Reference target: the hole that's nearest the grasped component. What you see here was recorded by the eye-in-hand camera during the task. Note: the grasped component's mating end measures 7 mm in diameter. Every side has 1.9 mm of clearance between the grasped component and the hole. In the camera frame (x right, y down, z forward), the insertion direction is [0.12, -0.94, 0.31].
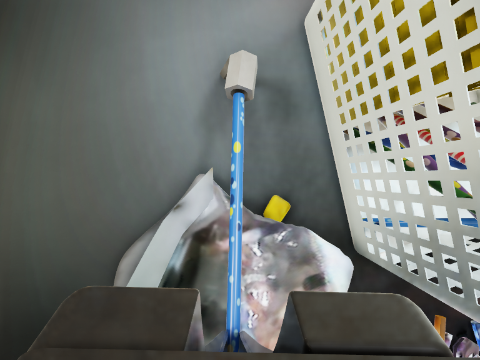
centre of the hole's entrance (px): (239, 94)
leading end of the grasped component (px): (238, 95)
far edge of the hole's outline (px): (238, 99)
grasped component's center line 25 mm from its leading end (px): (237, 132)
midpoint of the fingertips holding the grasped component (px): (232, 338)
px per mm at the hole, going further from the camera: 1.0
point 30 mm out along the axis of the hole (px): (232, 138)
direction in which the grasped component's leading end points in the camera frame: [0.02, -0.96, 0.29]
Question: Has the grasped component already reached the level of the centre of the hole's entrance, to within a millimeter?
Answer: yes
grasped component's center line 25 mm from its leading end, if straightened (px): (233, 131)
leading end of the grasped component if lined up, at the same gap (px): (239, 94)
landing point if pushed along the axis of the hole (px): (238, 94)
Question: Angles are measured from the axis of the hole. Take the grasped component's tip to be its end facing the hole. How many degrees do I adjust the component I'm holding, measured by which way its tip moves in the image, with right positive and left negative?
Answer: 6°
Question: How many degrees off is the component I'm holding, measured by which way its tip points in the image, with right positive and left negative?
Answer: -6°
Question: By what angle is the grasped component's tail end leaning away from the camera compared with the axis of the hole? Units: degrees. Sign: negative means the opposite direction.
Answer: 1
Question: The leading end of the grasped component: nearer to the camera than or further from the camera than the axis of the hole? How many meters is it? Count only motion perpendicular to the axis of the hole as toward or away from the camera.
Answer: 0.0007 m further
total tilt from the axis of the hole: 6°
